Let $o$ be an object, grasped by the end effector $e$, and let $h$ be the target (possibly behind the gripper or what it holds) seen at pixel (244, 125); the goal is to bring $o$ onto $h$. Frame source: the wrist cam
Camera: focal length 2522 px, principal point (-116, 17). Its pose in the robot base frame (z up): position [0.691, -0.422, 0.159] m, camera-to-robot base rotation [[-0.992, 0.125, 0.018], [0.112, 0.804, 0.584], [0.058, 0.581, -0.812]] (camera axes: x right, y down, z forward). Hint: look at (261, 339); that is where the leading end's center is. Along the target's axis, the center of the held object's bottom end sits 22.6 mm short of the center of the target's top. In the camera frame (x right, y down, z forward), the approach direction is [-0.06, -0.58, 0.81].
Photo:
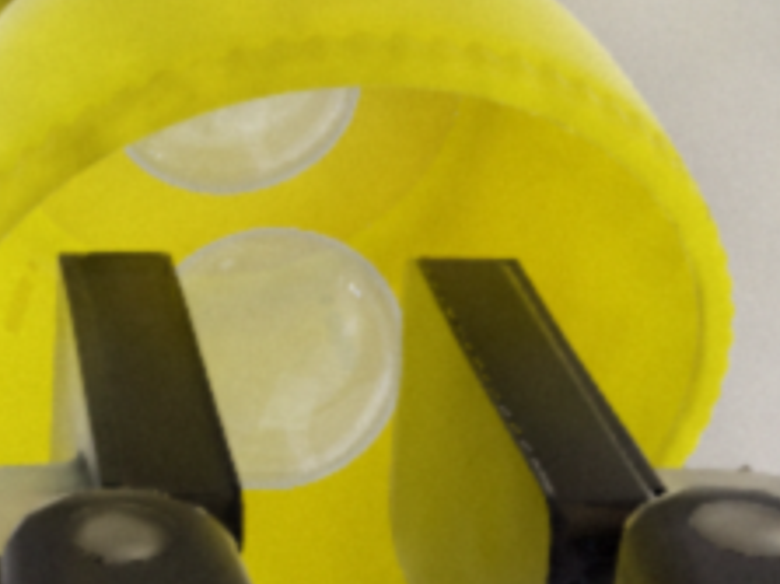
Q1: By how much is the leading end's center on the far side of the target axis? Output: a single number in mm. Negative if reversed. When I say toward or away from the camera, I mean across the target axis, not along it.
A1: 0
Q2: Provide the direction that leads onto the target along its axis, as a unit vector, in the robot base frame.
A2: [0.00, 0.00, -1.00]
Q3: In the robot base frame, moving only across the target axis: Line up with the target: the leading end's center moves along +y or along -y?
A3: -y
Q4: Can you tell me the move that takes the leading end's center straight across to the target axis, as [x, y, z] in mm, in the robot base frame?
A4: [-2.7, -0.7, 0.0]
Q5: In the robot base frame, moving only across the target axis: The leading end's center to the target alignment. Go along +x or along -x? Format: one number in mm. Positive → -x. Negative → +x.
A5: 3
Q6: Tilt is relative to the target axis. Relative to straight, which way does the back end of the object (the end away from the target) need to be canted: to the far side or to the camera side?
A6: Far side
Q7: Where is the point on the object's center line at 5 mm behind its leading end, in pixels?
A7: (273, 381)
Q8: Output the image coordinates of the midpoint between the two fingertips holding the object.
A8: (271, 391)
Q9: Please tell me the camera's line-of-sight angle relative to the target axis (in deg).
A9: 40
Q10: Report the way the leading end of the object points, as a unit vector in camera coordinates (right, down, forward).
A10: [-0.02, -0.45, 0.89]
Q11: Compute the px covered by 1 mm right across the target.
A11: 13.3
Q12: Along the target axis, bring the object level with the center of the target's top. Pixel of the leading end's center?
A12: (208, 136)
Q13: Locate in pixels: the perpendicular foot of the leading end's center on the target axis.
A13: (301, 327)
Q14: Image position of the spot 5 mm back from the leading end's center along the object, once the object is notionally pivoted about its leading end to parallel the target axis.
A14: (275, 390)
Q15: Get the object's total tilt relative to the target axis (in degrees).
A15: 9
